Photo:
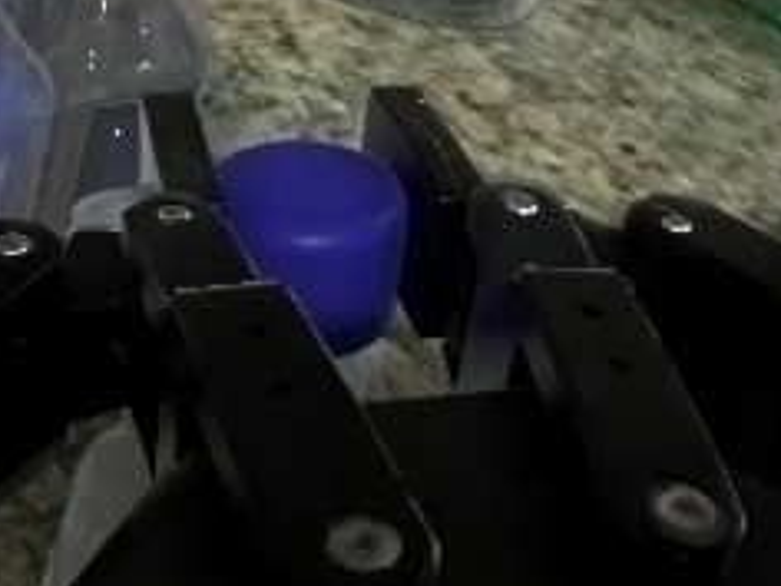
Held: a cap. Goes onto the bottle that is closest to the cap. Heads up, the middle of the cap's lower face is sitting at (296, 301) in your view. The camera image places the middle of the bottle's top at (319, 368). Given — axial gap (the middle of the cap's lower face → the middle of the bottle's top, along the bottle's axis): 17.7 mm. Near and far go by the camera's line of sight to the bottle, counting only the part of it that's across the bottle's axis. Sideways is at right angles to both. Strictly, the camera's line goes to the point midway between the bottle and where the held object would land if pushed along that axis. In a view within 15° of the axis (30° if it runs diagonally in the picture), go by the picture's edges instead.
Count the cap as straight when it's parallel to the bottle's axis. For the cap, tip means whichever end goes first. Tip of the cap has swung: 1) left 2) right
2
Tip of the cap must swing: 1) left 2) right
1
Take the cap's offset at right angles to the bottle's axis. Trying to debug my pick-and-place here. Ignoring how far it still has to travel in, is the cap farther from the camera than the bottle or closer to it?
Closer
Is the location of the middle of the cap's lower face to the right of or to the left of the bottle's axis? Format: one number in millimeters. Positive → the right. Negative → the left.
-7.5
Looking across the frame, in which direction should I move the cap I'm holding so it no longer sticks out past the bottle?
To the right.
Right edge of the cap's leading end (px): (393, 320)
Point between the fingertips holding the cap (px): (275, 153)
